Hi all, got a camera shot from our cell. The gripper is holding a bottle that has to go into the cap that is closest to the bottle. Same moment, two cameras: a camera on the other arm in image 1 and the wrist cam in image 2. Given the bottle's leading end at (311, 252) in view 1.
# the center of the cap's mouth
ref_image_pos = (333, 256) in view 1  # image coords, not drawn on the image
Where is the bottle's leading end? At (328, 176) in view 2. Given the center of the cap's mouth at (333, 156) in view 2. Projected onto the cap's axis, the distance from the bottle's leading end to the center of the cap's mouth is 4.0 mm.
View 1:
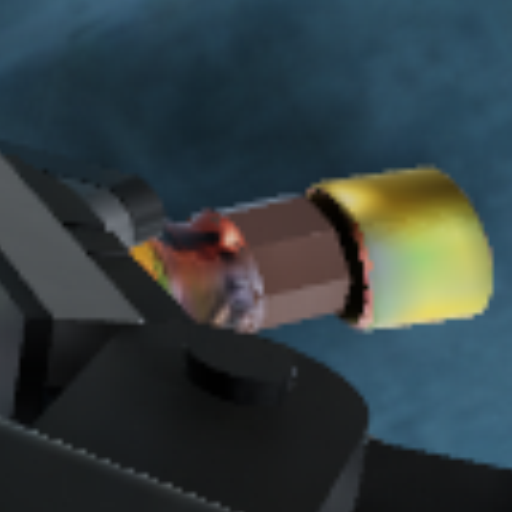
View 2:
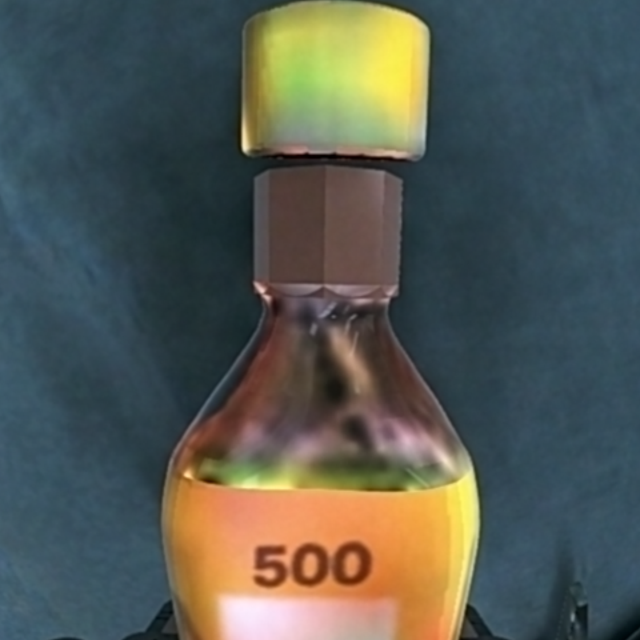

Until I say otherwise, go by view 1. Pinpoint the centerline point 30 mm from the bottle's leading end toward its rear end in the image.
(188, 280)
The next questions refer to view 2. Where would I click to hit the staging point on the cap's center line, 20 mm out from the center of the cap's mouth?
(330, 257)
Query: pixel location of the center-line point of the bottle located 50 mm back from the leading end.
(323, 424)
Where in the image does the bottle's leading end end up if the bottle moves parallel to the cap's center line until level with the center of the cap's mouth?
(328, 156)
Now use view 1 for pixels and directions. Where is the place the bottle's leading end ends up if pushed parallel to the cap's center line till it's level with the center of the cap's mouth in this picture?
(329, 249)
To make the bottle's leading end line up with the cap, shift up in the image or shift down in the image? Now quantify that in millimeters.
down, 1.6 mm
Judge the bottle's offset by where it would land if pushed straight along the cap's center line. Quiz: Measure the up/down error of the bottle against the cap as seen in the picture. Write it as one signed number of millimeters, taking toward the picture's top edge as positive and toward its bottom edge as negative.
+1.6 mm
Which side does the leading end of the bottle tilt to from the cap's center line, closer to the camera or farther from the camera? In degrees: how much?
farther, 7°
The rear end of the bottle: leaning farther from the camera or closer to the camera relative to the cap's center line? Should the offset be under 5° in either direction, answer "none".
closer
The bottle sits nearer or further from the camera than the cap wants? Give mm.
Further, 1.1 mm.
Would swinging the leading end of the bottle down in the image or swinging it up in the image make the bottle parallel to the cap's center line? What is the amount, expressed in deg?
down, 4°
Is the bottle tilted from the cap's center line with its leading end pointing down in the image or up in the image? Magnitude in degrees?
up, 4°
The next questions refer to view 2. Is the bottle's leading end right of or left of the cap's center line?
left
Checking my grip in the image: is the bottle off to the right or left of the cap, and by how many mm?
Left, 0.9 mm
